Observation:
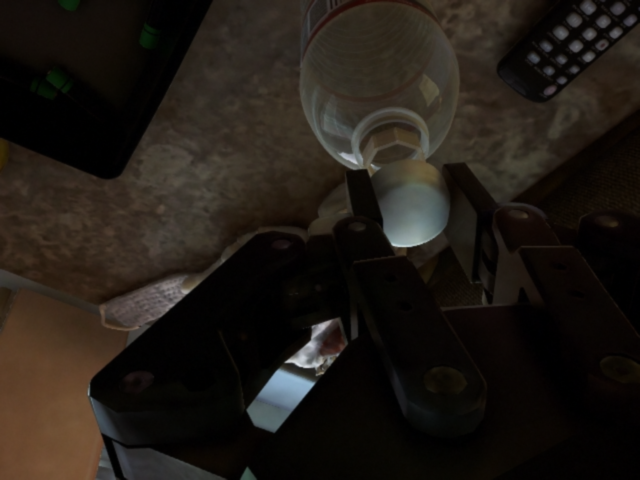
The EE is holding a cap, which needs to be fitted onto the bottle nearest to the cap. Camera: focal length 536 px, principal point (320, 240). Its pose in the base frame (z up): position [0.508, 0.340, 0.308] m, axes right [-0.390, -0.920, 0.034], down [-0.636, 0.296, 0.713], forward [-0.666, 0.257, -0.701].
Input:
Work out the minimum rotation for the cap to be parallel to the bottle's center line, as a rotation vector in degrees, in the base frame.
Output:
[-4, -7, 0]
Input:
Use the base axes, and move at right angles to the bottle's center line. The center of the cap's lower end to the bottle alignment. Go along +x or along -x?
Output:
-x
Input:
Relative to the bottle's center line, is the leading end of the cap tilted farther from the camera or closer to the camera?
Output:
farther
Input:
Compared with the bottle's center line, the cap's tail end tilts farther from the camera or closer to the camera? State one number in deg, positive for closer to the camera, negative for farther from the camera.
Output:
7
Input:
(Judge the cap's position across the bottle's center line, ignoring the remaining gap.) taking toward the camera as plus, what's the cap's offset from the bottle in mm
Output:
+1.7 mm
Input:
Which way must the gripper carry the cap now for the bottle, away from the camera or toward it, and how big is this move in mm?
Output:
Away from the camera, 1.7 mm.
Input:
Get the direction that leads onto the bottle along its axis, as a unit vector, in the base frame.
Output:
[0.00, 0.00, -1.00]
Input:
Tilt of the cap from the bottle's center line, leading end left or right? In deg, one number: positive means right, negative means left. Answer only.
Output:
-3
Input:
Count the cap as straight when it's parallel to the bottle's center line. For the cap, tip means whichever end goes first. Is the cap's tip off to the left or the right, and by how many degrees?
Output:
The left, 3°
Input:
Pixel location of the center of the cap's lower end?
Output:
(404, 195)
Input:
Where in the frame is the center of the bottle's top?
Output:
(395, 166)
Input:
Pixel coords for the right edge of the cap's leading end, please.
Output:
(445, 185)
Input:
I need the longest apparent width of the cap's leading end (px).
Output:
85 px
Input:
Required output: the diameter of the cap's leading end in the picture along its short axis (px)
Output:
69 px
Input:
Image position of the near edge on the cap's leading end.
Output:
(396, 160)
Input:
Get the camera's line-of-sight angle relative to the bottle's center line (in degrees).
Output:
39°
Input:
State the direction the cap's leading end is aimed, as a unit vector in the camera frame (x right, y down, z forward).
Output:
[-0.05, -0.61, 0.79]
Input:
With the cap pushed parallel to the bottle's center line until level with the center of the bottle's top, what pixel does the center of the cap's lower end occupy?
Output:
(396, 162)
